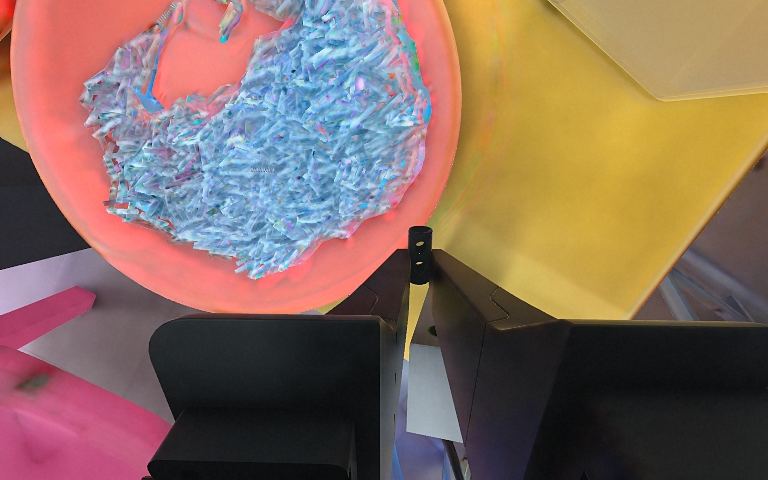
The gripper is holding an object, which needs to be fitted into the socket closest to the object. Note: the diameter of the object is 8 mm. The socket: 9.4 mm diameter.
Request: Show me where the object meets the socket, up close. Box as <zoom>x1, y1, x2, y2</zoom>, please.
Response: <zoom>320, 160, 530, 370</zoom>
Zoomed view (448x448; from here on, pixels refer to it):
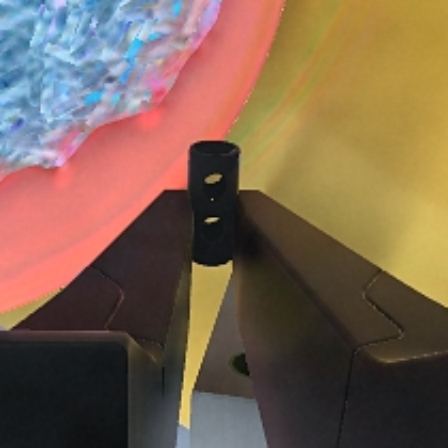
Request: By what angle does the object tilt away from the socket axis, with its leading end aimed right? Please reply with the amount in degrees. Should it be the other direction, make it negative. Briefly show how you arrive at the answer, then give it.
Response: Leading end at (209, 256)
10 mm back along its center line: (212, 199)
If it were straight, that would be at (212, 196)
The difference has a component of 0.9 px right
At about 6.41 px/mm, that's 0.9 / 6.41 = 0.1 mm
Its rear end leans asin(0.1 / 10) = 1° that way, so its leading end points left
=> -1
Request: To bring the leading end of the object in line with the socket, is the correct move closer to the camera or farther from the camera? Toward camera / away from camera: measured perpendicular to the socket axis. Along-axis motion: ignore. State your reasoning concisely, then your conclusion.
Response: Leading end at (209, 256), socket at (260, 365)
Gap along the axis ≈ 20.3 mm
Pushed straight in, it lands at (205, 372)
Its miss has a component of 12.5 px closer to the camera
Scale that way ≈ 2.78 px/mm
Offset = 12.5 / 2.78 = 4.5 mm
=> Farther
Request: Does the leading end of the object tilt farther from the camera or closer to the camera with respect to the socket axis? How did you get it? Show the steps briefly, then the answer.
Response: If it were straight, the object would be seen about 72° from end-on
It's seen about 62° from end-on
Its rear end leans 72 - 62 = 10° closer to the camera, so its leading end points farther from the camera
=> Farther
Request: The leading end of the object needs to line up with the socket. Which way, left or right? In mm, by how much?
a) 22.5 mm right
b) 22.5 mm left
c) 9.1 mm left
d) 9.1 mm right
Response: d
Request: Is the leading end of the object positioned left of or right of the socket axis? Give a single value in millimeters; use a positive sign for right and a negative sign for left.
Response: -9.1
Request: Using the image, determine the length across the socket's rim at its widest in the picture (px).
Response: 55
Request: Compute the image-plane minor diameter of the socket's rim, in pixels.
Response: 25
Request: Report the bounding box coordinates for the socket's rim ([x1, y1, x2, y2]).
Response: [232, 352, 287, 378]
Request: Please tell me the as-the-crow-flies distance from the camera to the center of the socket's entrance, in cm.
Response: 12.5 cm
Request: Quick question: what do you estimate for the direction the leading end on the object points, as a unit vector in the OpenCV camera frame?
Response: [0.00, 0.93, 0.36]
